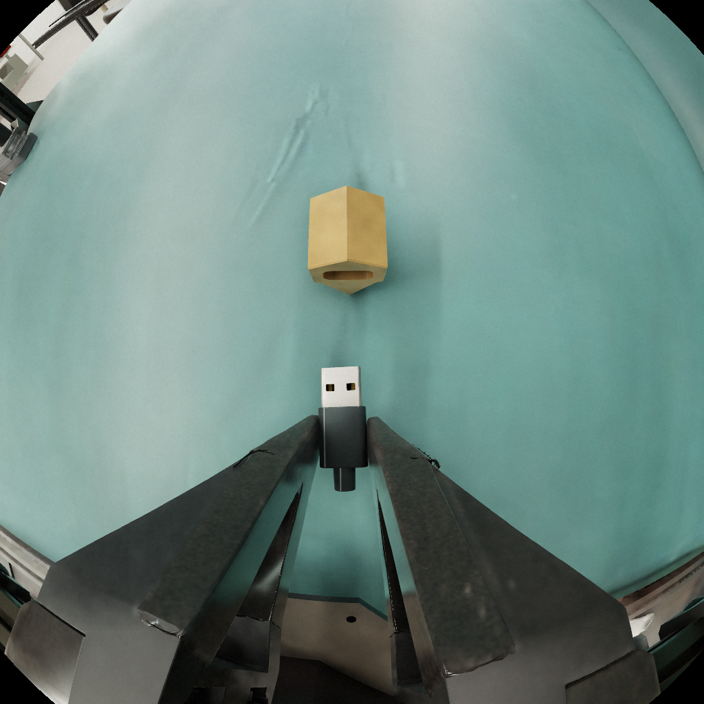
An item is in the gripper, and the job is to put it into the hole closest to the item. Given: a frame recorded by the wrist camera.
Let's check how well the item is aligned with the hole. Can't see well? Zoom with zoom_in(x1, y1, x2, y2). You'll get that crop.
zoom_in(170, 190, 540, 560)
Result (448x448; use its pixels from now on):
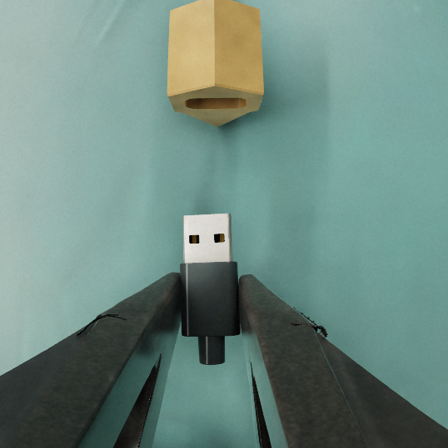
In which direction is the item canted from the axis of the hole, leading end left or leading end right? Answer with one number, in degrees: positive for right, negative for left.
-1
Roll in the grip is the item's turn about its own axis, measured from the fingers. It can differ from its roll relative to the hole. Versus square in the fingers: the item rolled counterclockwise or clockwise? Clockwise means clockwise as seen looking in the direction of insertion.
counterclockwise
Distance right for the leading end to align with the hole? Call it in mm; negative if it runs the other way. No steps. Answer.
2.5
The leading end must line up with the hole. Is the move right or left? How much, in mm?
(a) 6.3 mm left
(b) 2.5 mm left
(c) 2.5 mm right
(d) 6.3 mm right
c
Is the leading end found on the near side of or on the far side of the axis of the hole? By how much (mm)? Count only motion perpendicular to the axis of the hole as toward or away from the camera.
near side, 5.2 mm
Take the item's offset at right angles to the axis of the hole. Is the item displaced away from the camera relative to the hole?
No
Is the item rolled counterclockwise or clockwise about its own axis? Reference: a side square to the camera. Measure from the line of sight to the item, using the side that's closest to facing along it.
counterclockwise
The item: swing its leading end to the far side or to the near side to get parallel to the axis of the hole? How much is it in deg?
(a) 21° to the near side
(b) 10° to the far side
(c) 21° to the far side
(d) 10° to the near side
d
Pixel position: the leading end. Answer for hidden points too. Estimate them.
(207, 216)
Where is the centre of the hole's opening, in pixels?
(215, 103)
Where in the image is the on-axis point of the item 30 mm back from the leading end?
(211, 335)
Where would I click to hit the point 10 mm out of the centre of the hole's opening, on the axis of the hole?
(216, 138)
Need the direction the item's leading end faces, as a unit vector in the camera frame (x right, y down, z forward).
[-0.04, -0.97, 0.24]
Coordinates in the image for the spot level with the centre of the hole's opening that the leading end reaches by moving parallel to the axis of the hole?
(206, 97)
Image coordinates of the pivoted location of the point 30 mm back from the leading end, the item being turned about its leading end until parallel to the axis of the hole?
(208, 331)
